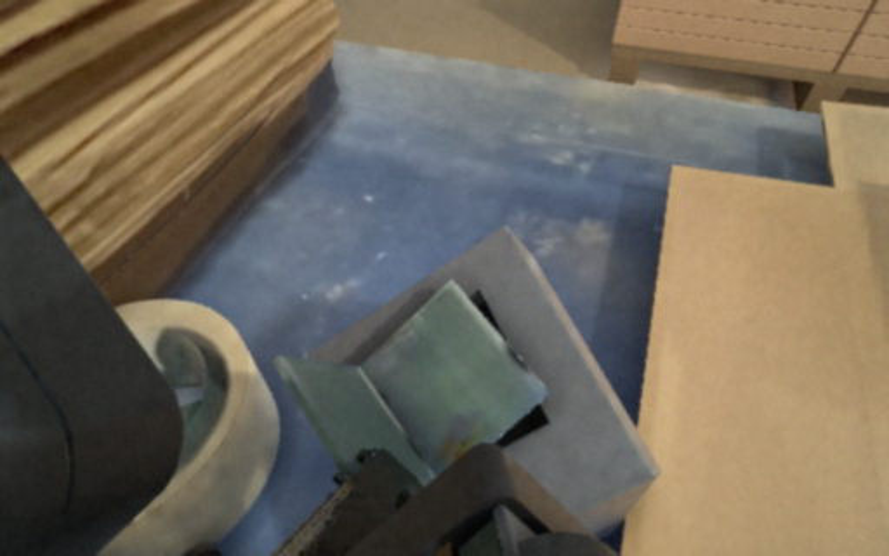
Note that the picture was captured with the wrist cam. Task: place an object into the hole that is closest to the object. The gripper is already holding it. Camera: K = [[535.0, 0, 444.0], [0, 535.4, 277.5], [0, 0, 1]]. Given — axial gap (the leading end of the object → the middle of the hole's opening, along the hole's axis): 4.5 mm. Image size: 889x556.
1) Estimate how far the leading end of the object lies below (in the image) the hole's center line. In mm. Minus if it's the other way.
-1
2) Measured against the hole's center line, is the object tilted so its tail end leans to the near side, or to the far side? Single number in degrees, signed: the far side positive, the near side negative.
-4
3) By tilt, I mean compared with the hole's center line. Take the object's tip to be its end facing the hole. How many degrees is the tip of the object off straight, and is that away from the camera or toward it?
4°, away from the camera
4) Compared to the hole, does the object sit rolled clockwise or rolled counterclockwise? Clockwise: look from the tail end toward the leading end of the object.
Counterclockwise
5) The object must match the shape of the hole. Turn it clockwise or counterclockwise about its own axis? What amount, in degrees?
12° clockwise
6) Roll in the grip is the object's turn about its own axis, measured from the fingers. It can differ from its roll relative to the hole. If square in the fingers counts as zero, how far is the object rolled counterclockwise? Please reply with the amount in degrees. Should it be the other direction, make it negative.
1
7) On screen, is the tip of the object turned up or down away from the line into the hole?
up
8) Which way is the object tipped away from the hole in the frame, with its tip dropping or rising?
rising
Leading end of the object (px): (447, 381)
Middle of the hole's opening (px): (452, 387)
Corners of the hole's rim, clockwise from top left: (371, 357), (479, 289), (549, 422), (423, 491)
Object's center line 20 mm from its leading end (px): (421, 378)
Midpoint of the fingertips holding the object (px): (390, 470)
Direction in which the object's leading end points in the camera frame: [0.35, 0.22, 0.91]
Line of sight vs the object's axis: 21°
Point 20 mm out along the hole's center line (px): (423, 380)
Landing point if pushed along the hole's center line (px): (453, 383)
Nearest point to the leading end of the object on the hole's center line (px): (446, 386)
